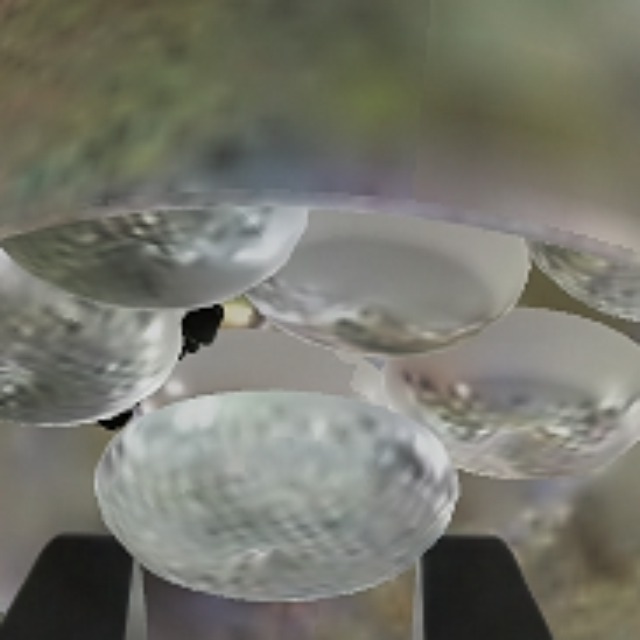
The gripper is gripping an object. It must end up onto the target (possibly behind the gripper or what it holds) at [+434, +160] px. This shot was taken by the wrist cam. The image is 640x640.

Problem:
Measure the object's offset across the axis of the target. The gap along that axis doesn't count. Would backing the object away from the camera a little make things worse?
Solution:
Yes

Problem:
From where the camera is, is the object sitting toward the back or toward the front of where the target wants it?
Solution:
back

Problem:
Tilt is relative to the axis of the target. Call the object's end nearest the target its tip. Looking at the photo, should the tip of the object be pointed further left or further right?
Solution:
It should be pointed further right.

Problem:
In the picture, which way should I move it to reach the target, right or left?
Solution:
right
